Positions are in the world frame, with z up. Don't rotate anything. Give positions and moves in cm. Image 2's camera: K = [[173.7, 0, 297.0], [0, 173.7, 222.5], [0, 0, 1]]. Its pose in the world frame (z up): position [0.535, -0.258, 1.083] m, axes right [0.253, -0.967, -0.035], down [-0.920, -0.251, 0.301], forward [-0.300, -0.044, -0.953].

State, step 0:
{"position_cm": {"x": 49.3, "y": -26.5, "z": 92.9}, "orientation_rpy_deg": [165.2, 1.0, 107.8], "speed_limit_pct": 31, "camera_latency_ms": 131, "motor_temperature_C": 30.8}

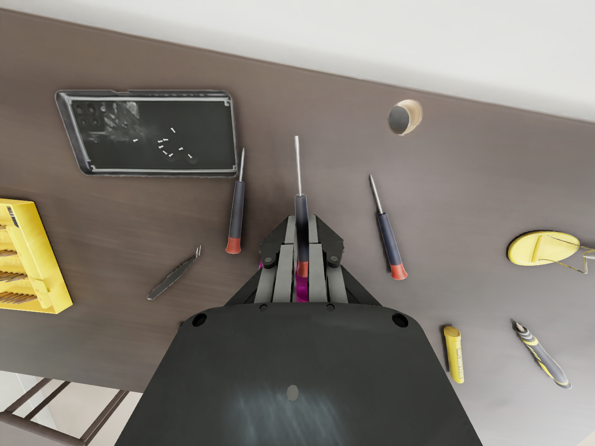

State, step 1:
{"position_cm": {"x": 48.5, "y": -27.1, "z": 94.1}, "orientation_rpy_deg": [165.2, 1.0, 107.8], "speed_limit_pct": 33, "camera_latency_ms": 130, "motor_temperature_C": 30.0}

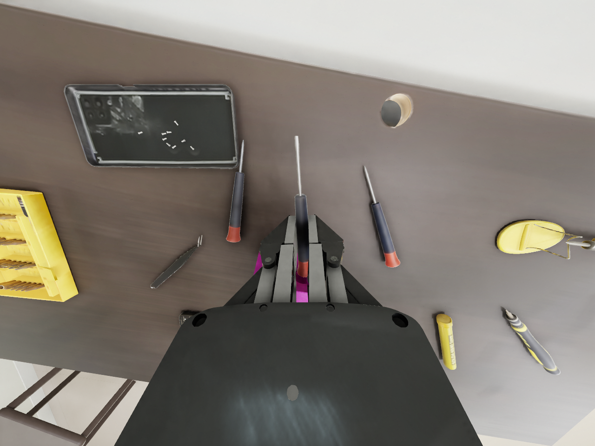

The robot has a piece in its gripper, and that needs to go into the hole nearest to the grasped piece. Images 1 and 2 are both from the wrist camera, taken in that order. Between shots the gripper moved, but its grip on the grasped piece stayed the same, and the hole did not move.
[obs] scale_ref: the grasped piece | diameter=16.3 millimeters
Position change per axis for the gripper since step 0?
{"x": -0.8, "y": -0.6, "z": 1.2}
